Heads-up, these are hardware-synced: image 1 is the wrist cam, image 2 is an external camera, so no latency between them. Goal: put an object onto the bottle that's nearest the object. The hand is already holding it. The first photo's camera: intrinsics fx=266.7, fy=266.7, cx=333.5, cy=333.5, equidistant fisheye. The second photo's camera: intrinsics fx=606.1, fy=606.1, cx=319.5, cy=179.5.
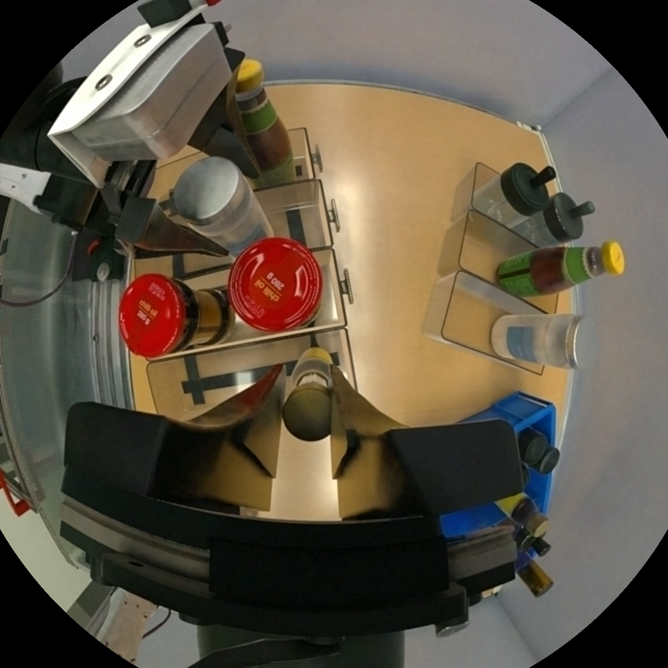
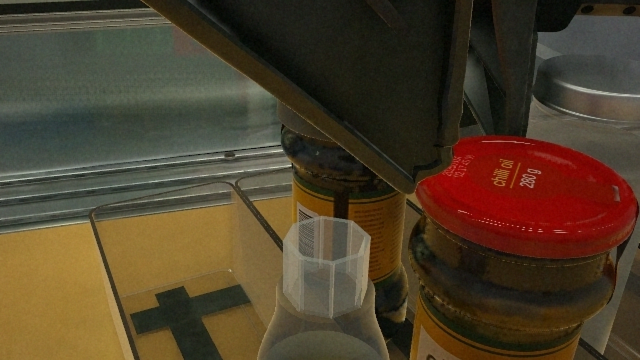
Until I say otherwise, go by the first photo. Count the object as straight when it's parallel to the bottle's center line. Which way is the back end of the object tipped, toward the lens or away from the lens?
Toward the lens
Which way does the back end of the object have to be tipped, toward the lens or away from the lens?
Away from the lens
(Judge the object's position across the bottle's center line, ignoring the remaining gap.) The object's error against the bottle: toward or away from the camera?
Toward
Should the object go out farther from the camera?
Yes
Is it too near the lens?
Yes
